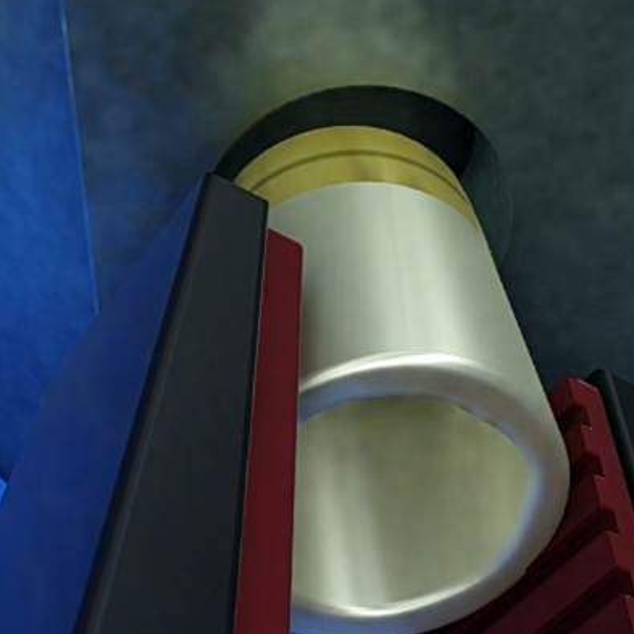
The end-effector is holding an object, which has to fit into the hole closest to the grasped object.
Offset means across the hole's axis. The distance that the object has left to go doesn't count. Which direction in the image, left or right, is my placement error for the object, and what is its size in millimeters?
Left, 1.6 mm
